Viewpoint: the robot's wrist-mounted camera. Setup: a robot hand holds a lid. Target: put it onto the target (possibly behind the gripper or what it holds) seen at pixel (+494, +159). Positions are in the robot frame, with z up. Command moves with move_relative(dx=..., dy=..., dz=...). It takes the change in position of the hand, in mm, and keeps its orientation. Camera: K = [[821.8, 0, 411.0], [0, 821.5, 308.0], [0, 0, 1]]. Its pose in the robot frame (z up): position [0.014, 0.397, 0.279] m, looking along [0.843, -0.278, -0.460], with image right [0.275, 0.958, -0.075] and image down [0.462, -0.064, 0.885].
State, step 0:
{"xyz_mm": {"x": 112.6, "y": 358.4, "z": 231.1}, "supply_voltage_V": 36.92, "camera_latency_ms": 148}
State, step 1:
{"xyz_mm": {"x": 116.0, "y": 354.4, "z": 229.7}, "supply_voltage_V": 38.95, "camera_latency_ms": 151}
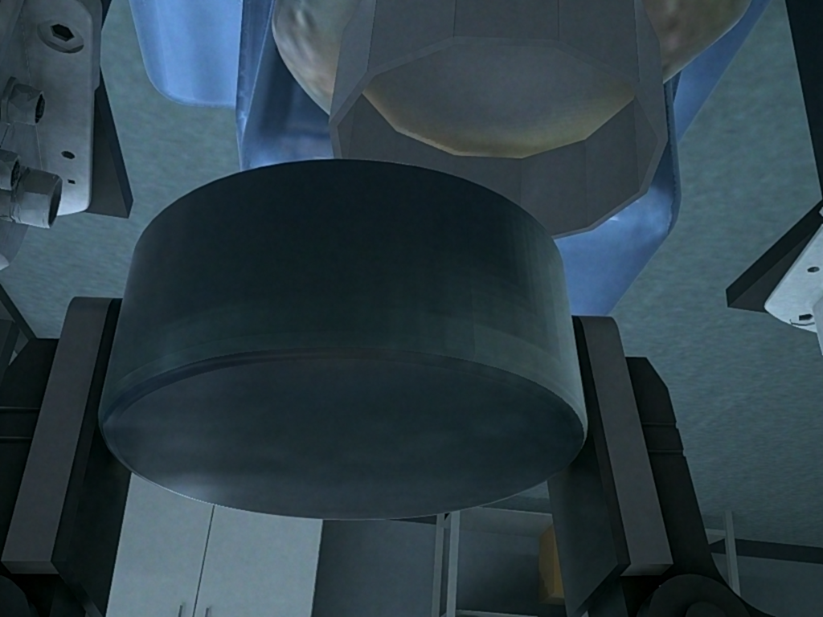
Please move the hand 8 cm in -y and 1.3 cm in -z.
move_relative(dx=0.0, dy=-80.0, dz=-13.0)

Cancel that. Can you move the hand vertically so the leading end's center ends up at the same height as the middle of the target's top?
move_relative(dx=0.0, dy=0.0, dz=-29.9)

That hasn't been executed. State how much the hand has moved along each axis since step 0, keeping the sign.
{"x": 3.4, "y": -4.0, "z": -1.4}
